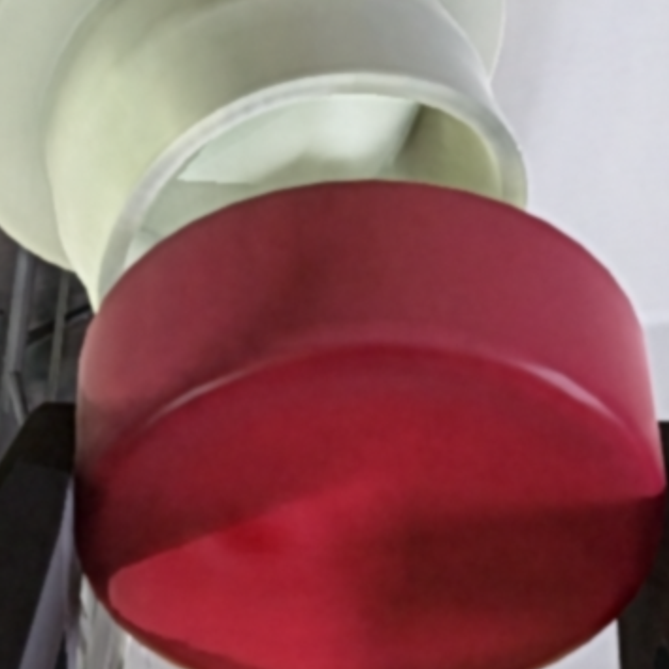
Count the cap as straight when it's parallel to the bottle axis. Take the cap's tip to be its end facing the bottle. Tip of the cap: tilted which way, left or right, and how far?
16° to the right

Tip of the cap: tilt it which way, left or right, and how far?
16° to the left

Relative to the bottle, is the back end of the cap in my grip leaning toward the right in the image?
No

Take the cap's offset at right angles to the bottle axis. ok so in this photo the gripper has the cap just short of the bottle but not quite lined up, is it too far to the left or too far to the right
too far to the left
